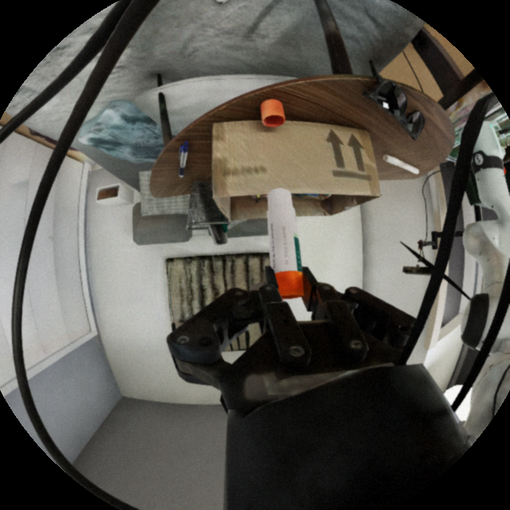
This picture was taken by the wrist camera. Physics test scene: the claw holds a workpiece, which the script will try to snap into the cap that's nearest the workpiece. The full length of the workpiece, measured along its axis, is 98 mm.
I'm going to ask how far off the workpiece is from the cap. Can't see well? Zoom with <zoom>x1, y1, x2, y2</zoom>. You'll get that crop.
<zoom>150, 100, 370, 320</zoom>
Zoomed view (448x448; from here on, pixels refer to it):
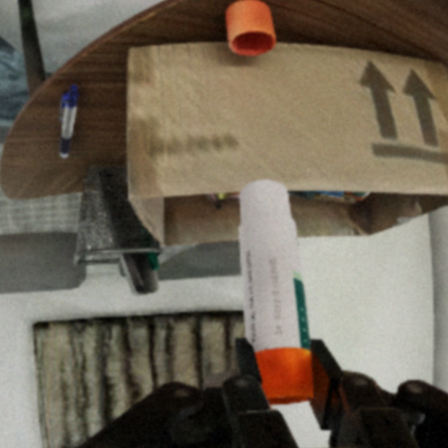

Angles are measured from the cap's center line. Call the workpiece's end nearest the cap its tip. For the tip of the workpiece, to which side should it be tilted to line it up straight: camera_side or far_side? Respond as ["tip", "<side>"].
["tip", "camera_side"]

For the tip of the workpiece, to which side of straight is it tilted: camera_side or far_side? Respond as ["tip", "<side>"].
["tip", "far_side"]

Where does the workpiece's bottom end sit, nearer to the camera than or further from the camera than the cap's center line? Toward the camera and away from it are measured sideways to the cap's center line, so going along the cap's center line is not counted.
Nearer

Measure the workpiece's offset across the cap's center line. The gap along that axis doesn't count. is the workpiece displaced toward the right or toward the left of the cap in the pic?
toward the left

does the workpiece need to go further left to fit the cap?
no
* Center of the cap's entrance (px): (252, 43)
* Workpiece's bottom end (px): (263, 194)
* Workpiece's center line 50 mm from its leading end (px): (273, 288)
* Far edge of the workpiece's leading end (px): (265, 208)
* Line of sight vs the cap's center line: 55°
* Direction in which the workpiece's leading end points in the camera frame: [-0.03, -0.94, 0.34]
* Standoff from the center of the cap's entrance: 92 mm
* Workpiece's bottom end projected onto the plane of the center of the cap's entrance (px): (245, 40)
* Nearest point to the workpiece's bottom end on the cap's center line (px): (271, 196)
